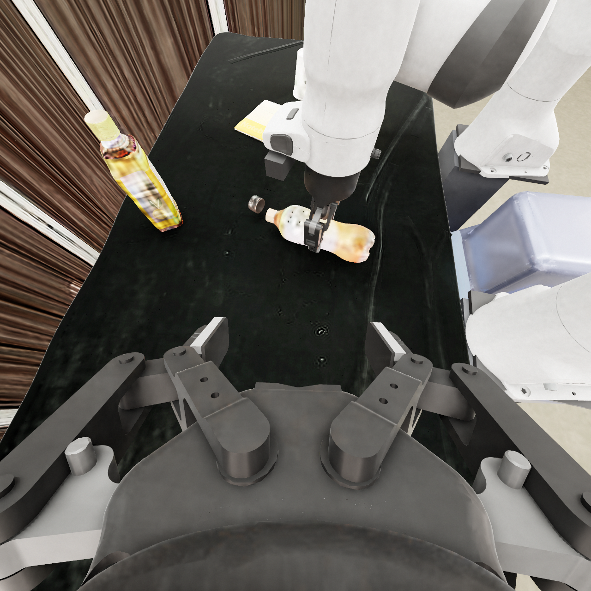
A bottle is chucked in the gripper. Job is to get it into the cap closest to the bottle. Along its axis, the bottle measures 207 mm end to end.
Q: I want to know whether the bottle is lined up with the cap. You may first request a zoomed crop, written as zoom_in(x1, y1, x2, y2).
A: zoom_in(220, 160, 320, 260)
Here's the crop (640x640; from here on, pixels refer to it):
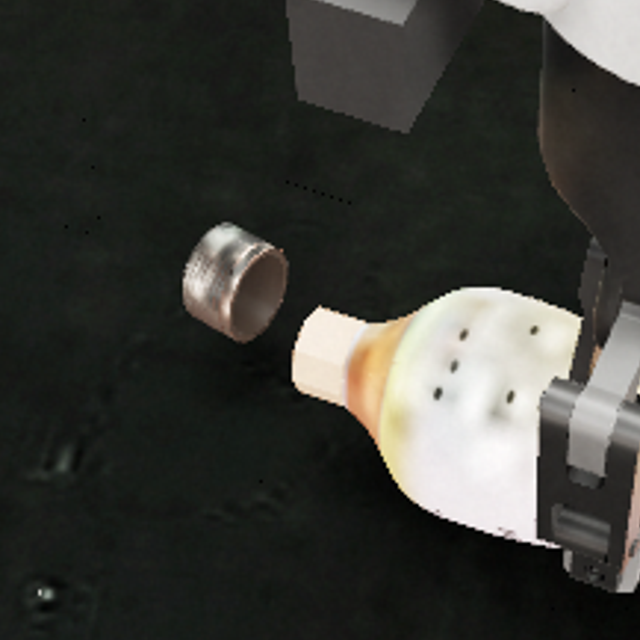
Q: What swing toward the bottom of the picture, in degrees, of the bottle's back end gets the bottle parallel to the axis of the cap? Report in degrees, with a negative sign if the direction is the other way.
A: 10
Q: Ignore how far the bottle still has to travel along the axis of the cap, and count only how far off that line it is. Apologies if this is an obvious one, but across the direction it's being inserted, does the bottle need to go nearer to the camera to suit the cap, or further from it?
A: further
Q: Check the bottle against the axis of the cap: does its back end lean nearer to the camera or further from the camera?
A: further
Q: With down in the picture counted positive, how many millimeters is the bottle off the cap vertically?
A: 6.7 mm
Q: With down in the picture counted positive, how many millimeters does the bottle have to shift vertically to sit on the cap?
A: -6.7 mm
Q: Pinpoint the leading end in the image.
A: (309, 349)
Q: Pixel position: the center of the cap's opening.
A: (258, 295)
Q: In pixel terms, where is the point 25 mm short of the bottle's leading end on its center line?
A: (383, 375)
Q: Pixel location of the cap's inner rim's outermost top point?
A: (276, 256)
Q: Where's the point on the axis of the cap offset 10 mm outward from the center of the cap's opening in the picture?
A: (283, 309)
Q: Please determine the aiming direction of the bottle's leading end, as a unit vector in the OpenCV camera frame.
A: [-0.92, -0.36, 0.13]
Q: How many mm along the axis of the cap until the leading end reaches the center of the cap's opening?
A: 30.9 mm
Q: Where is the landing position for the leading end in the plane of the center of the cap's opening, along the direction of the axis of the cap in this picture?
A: (228, 304)
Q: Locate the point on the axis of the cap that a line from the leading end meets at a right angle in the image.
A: (337, 339)
